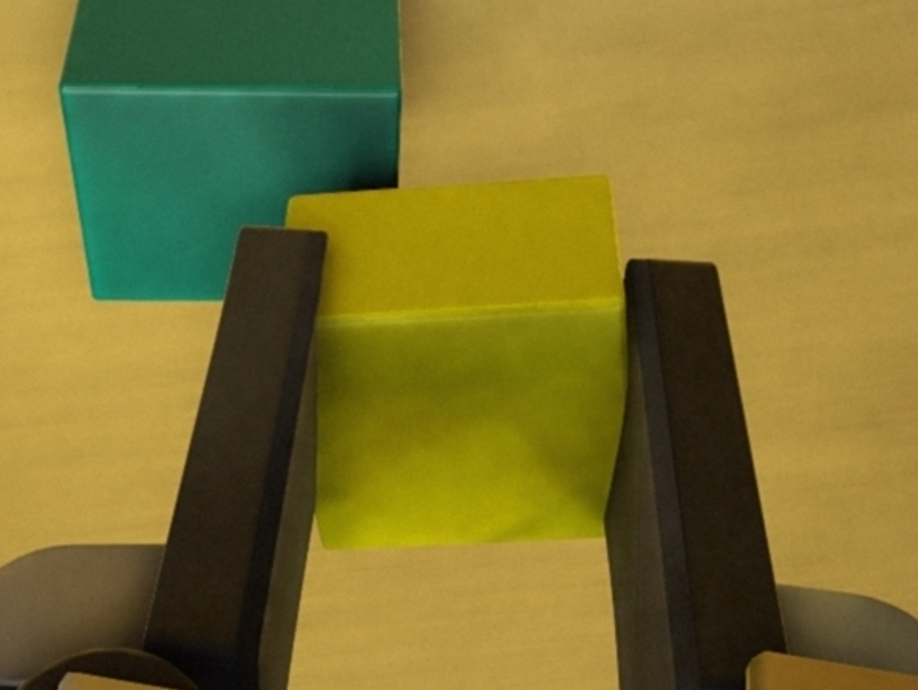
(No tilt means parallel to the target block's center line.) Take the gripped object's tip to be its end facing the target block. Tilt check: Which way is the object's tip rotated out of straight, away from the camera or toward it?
The tip is rotated 6° away from the camera.
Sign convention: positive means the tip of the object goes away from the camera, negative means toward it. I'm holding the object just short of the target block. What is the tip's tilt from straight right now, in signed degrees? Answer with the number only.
6
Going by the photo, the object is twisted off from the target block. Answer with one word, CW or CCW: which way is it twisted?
CCW
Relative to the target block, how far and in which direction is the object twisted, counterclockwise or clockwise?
It's twisted 9° counterclockwise.
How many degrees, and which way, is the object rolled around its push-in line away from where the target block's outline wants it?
9° counterclockwise.
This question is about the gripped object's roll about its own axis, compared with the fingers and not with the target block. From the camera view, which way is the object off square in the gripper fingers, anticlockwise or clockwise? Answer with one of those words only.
anticlockwise
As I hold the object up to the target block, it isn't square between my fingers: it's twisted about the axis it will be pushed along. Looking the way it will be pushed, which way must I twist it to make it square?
Clockwise
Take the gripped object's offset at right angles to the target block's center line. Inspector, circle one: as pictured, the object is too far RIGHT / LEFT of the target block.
Right
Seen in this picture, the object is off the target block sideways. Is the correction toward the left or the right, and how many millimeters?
Toward the left, 20 mm
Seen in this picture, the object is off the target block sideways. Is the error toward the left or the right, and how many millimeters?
Toward the right, 20 mm
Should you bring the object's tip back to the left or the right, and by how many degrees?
The left, 3°
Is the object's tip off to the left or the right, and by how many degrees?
The right, 3°
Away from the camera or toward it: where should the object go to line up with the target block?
Away from it
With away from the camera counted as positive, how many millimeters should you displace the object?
1 mm
